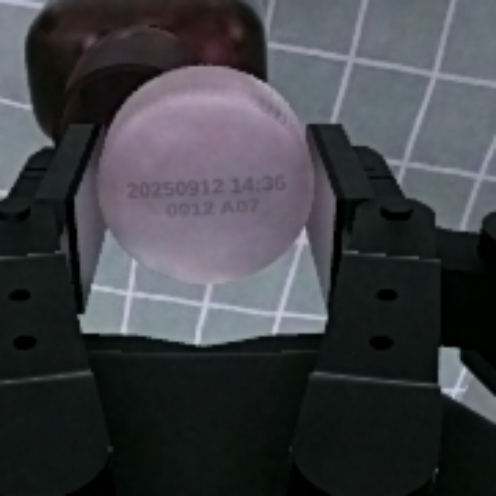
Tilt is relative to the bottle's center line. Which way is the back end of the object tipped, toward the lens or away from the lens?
Toward the lens
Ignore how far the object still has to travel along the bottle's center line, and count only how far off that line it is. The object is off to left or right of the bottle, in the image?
Right
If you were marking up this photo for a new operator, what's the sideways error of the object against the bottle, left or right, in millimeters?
Right, 15.8 mm
